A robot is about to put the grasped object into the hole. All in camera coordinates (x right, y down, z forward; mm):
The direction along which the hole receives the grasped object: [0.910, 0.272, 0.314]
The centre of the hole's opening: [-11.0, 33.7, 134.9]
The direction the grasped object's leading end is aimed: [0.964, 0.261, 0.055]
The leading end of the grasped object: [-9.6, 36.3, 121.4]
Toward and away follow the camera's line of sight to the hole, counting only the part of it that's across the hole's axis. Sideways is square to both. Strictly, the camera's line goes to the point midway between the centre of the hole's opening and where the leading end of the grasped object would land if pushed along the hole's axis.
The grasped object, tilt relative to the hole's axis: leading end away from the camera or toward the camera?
toward
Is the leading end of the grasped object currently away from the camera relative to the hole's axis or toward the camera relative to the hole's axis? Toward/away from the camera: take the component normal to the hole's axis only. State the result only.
toward
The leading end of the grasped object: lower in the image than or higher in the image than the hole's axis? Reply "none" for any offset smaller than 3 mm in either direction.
lower
